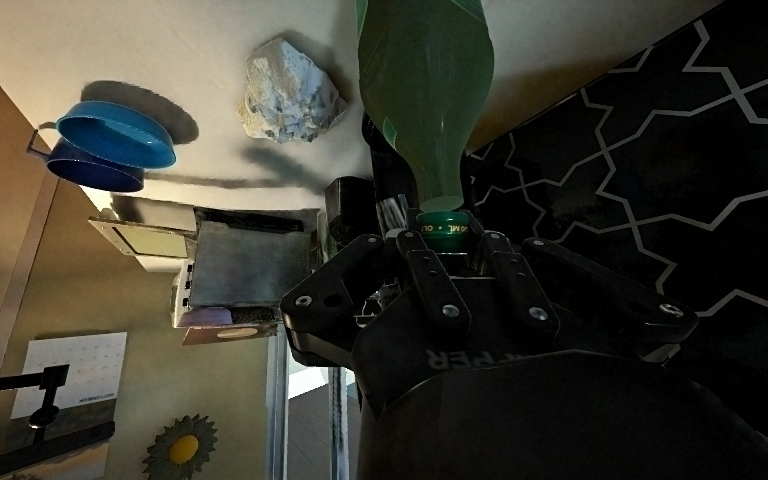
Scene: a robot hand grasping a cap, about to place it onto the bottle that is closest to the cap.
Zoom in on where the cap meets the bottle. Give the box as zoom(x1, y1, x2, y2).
zoom(400, 170, 500, 270)
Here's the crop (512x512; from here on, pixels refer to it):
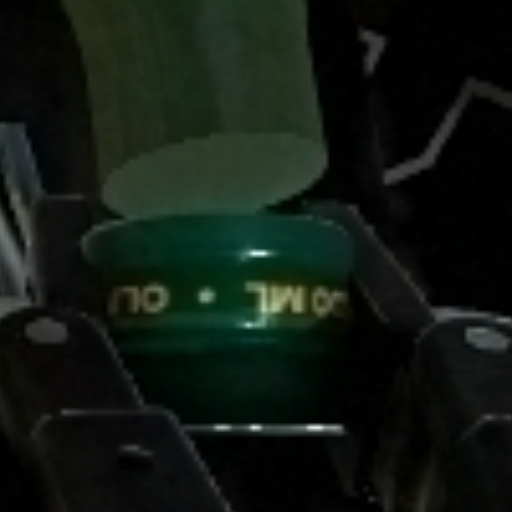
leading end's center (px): (213, 233)
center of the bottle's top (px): (212, 180)
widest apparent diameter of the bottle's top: 230 px
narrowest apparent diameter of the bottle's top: 83 px
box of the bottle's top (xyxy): [100, 131, 327, 222]
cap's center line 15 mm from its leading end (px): (212, 361)
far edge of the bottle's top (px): (217, 219)
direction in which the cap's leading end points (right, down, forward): [0.02, -1.00, 0.07]
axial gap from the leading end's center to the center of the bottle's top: 4 mm
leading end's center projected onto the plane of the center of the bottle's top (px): (208, 203)
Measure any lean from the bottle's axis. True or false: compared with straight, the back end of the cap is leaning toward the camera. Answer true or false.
false
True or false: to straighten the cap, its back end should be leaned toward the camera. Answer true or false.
true
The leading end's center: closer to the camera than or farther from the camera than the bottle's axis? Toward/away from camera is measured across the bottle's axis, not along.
farther
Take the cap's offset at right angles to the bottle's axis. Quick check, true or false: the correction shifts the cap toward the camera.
True
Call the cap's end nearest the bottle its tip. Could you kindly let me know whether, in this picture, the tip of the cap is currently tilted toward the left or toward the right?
The tip is tilted toward the right.
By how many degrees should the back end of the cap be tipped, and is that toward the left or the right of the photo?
8.1°, toward the right.
